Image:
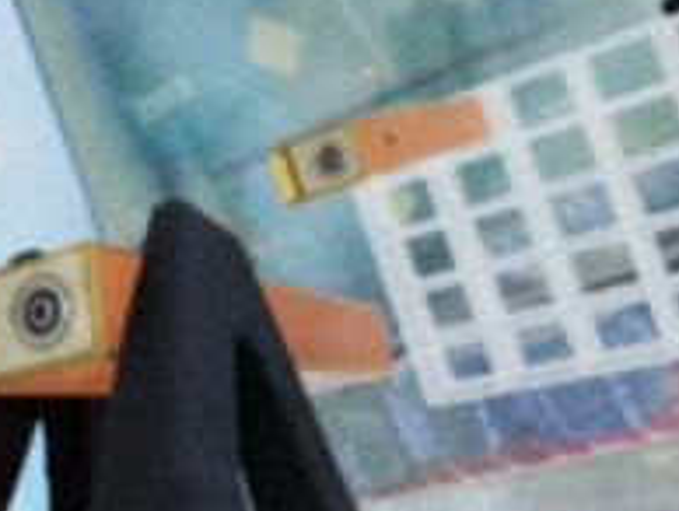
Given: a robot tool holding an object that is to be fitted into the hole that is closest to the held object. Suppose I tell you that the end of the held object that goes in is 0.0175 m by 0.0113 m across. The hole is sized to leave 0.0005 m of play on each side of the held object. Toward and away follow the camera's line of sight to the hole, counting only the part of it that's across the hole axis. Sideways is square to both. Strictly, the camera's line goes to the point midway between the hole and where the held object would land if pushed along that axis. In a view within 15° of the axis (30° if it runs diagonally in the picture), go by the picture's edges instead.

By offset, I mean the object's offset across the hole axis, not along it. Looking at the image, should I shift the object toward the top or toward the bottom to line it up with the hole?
Shift it toward the top of the image.
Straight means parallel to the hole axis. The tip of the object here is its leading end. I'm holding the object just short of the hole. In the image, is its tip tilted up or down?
Down
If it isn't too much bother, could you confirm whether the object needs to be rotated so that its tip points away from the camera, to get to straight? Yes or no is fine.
No
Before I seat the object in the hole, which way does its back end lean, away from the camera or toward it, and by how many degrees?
Toward the camera, by 12.9 degrees.
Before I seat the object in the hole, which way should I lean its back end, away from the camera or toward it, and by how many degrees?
Away from the camera, by 12.9 degrees.
